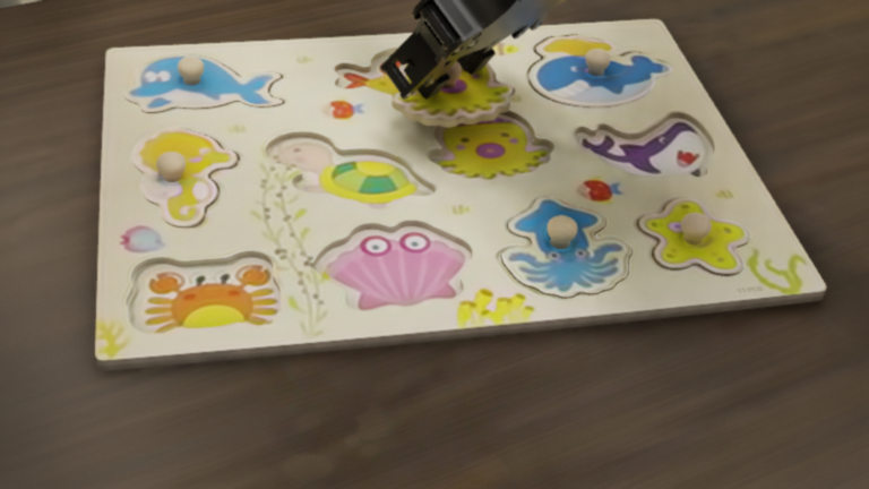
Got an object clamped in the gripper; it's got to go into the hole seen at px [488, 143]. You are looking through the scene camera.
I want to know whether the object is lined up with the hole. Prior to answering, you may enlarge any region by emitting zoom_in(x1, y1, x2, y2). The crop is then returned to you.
zoom_in(340, 0, 710, 370)
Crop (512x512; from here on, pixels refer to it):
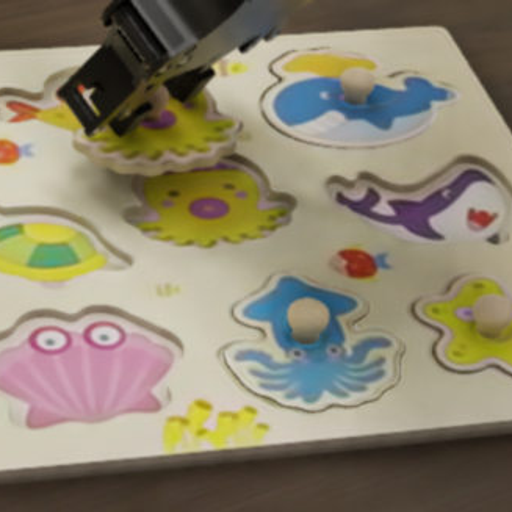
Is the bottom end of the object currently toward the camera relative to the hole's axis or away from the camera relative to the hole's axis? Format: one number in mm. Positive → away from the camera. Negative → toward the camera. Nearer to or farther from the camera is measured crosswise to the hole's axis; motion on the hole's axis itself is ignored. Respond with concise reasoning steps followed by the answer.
Bottom at (153, 127), hole at (206, 198)
Gap along the axis ≈ 12.6 mm
Pushed straight in, it lands at (151, 157)
Its miss has a component of 36.3 px away from the camera
Scale that way ≈ 1.66 px/mm
Offset = 36.3 / 1.66 = 21.9 mm
Answer: 21.9
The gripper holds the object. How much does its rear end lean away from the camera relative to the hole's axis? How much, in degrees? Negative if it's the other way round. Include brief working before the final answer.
Bottom at (153, 127)
10 mm back along its center line: (156, 104)
If it were straight, that would be at (155, 103)
The difference has a component of 1.0 px toward the camera
At about 1.59 px/mm, that's 1.0 / 1.59 = 0.6 mm
Its rear end leans asin(0.6 / 10) = 3° that way, so its bottom points away from the camera
Answer: -3
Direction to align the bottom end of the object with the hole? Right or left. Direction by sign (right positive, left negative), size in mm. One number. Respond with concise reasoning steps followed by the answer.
Bottom at (153, 127), hole at (206, 198)
Gap along the axis ≈ 12.6 mm
Pushed straight in, it lands at (151, 157)
Its miss has a component of 58.8 px left
Scale that way ≈ 2.88 px/mm
Offset = 58.8 / 2.88 = 20.4 mm
Answer: 20.4
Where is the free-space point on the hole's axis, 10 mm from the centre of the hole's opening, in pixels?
(209, 174)
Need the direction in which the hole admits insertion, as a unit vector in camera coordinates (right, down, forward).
[-0.05, 0.76, 0.65]
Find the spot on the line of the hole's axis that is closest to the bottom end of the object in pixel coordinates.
(210, 168)
